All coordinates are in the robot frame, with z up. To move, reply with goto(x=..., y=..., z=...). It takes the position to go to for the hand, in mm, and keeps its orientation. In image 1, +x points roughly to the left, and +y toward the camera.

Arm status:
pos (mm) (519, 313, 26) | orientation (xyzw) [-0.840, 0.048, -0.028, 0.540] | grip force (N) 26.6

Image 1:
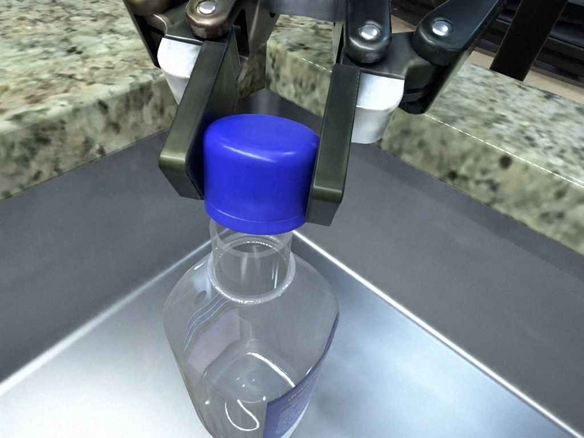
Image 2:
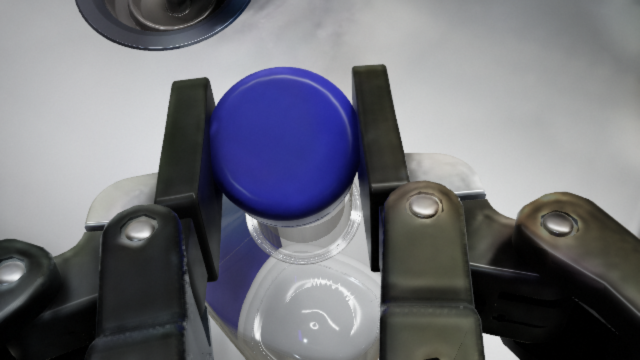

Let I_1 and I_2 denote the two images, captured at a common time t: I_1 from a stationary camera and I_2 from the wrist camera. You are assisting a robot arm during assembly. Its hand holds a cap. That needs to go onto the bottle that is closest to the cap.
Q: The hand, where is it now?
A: (519, 313, 26)

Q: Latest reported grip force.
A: 26.6 N
